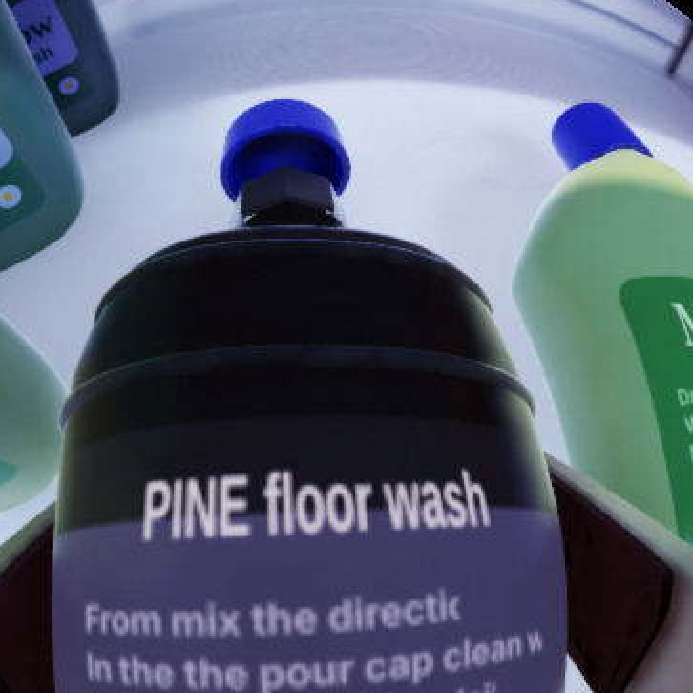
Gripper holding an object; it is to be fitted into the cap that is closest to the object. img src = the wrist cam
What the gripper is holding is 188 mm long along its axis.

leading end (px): (287, 212)
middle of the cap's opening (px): (285, 176)
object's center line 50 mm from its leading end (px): (297, 377)
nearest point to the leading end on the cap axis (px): (287, 202)
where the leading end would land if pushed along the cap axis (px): (285, 185)
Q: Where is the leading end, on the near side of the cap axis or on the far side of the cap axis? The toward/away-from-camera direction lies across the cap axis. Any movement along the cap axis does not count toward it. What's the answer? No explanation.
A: far side
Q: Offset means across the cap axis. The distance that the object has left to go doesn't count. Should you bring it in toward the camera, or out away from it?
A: In toward the camera
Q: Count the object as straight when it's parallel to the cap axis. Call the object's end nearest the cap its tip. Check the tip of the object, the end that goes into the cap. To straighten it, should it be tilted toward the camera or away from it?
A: Toward the camera
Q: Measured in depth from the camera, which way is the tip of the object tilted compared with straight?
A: Away from the camera
